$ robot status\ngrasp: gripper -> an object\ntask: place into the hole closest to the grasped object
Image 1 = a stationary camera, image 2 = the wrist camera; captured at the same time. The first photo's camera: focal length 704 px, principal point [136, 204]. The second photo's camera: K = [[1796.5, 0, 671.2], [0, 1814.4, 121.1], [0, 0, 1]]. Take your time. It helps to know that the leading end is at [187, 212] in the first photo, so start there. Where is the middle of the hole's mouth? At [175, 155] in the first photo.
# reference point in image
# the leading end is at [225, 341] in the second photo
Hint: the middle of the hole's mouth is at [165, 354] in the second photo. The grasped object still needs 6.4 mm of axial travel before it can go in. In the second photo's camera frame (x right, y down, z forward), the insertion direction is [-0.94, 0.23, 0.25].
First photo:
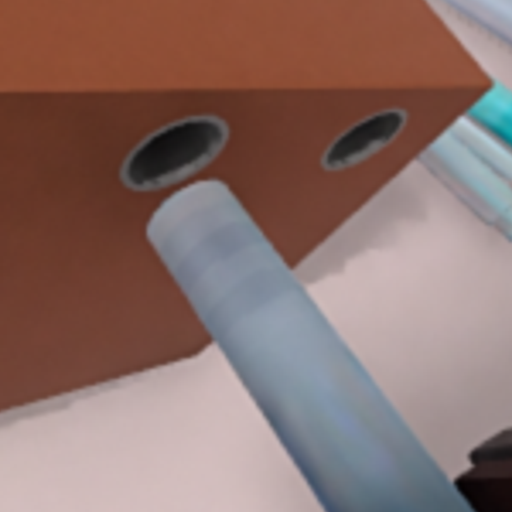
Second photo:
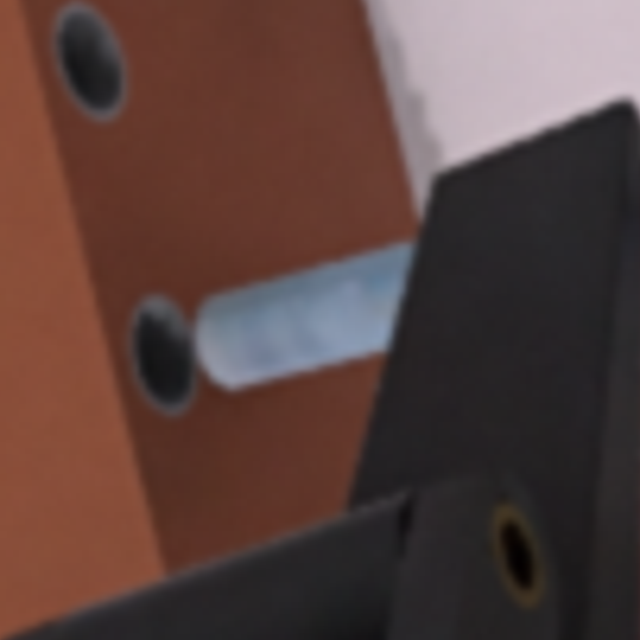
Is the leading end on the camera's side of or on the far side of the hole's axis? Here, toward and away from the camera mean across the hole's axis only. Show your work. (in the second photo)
The second photo: leading end at [225, 341], hole at [165, 354]
The first photo: leading end at [187, 212], hole at [175, 155]
Let g be the gap along the axis, d the offset away from the second photo's camera, and s the offset downward in the second photo
s ≈ 0.1 mm
In the second photo it looks 6.8 mm out along the axis: 0.86 g + 0.52 d = 6.8
In the first photo it looks -1.9 mm across the axis (right is positive): -0.75 d - 0.67 s = -1.9
Solving: g = 6.4 mm, d = 2.4 mm
Answer: far side

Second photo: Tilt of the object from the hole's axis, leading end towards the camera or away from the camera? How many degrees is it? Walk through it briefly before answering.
Leading end at [225, 341]
20 mm back along its center line: [372, 302]
If it were straight, that would be at [385, 304]
The difference has a component of 10.4 px towards the camera
At about 3.84 px/mm, that's 10.4 / 3.84 = 2.7 mm
Its tail end leans asin(2.7 / 20) = 8° that way, so its leading end points away from the camera
Answer: 8 degrees away
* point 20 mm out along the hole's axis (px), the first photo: [257, 307]
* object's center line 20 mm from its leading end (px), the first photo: [291, 360]
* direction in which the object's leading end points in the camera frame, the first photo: [-0.48, -0.72, 0.50]
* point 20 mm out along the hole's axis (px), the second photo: [323, 317]
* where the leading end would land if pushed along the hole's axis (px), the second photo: [176, 352]
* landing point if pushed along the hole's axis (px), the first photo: [164, 168]

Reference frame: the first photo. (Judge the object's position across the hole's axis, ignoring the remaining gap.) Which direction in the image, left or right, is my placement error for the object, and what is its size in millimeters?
Left, 1.8 mm

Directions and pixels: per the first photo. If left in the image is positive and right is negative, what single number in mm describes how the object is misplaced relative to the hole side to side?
+1.8 mm
